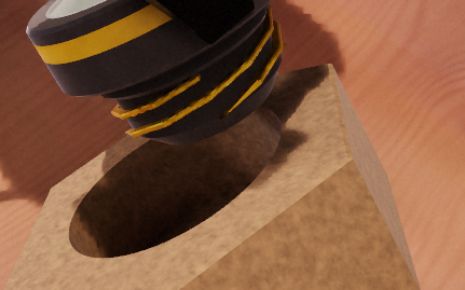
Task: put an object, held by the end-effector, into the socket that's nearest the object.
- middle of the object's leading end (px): (215, 107)
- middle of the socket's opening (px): (171, 175)
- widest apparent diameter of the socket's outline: 243 px
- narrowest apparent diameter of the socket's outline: 97 px
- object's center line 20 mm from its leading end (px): (172, 28)
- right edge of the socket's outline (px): (275, 113)
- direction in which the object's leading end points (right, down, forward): [0.46, 0.82, 0.35]
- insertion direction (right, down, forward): [0.48, 0.81, 0.34]
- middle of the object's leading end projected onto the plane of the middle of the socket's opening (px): (234, 139)
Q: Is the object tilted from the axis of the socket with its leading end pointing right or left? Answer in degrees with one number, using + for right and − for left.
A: -1
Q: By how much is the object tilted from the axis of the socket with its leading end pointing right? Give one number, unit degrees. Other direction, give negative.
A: -1
